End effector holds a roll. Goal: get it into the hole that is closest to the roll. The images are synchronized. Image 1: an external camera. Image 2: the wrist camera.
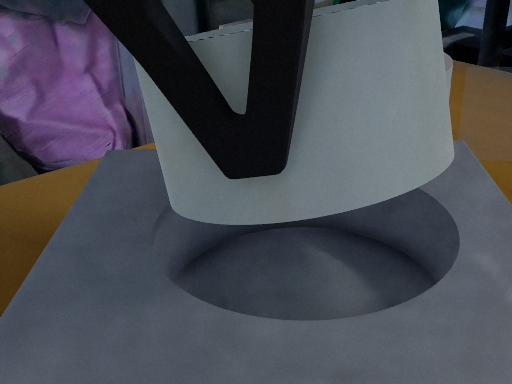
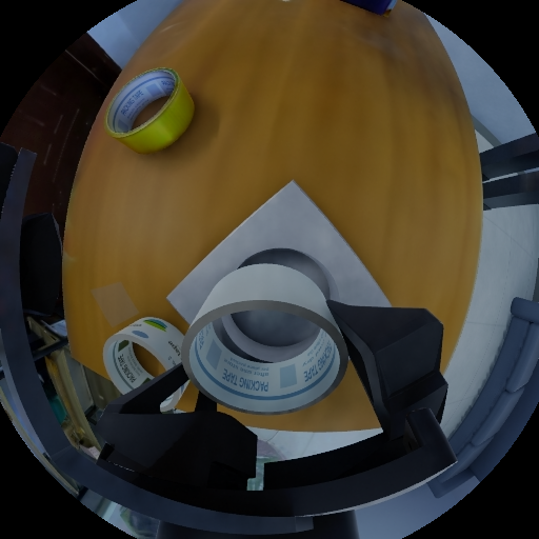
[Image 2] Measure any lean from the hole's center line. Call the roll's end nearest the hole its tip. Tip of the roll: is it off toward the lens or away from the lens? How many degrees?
Toward the lens, 13.1°
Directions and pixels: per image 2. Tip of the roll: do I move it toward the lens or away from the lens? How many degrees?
Away from the lens, 13.1°
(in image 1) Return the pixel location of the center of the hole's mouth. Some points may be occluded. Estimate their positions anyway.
(302, 224)
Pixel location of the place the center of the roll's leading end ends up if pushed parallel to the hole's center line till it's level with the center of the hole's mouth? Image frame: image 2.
(266, 317)
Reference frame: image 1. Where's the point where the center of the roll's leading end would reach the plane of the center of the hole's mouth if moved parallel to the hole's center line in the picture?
(307, 205)
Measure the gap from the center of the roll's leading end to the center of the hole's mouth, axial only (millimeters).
12.1 mm
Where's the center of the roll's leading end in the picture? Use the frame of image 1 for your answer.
(307, 170)
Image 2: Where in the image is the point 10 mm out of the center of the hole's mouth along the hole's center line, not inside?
(281, 314)
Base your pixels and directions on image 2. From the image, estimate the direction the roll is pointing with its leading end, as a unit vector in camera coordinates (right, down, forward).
[0.02, -0.34, 0.94]
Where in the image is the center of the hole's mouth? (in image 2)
(280, 310)
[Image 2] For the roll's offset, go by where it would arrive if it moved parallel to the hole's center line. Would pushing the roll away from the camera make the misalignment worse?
Yes
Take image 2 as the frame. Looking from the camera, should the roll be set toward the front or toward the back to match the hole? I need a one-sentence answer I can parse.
It should be set toward the front.
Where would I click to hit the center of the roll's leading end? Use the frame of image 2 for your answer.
(266, 323)
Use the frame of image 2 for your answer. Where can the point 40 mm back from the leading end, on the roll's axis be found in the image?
(264, 366)
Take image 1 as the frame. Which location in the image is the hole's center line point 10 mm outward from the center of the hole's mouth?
(301, 193)
